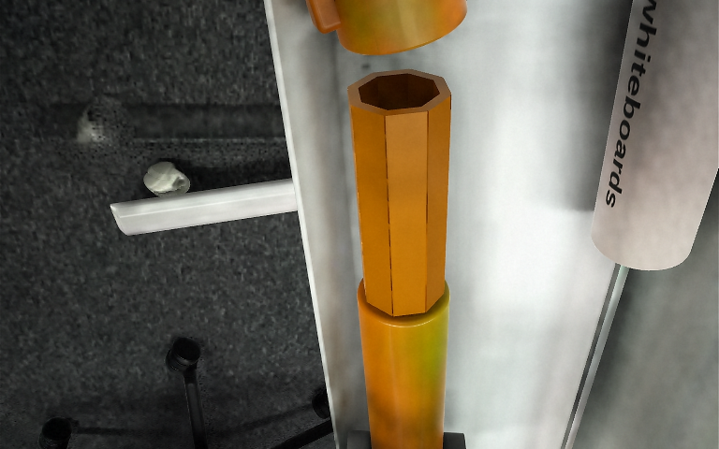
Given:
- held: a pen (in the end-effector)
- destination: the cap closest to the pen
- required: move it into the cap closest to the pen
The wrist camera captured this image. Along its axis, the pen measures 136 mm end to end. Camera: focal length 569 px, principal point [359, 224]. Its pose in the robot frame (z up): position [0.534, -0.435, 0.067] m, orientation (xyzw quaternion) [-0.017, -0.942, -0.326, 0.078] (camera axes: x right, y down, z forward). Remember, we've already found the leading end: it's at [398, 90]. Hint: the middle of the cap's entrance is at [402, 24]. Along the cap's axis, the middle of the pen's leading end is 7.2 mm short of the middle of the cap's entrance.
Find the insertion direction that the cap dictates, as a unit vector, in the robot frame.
[0.27, -0.96, 0.00]
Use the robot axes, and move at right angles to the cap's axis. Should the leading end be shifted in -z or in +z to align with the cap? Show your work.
Move right ≈ 2.3 mm, along [-0.96, -0.27, 0.13]
Move away from the camera ≈ 3.0 mm, along [-0.12, -0.04, -0.99]
z: 2.3 × 0.13 + 3.0 × -0.99 = -2.7 mm
=> -z
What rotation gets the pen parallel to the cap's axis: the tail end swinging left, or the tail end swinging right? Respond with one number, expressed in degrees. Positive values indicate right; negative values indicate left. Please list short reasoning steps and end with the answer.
Leading end at [398, 90]
50 mm back along its center line: [404, 342]
If it were straight, that would be at [453, 329]
The difference has a component of 50.3 px left
At about 5.44 px/mm, that's 50.3 / 5.44 = 9.2 mm
Its tail end leans asin(9.2 / 50) = 11° that way, so its leading end points right
=> 11
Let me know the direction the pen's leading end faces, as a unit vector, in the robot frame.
[0.08, -1.00, 0.00]
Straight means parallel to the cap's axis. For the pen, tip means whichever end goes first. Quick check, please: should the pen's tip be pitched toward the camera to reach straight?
Yes
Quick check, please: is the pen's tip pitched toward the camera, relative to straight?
No
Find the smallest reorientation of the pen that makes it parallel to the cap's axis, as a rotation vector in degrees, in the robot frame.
[0, 0, 11]
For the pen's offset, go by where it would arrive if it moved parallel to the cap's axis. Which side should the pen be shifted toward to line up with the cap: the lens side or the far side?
the far side
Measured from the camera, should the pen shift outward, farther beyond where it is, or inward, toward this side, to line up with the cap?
Outward
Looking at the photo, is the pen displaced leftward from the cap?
Yes
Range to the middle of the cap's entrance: 7.5 cm
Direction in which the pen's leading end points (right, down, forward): [-0.06, -0.78, -0.62]
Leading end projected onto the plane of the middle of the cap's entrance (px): [386, 38]
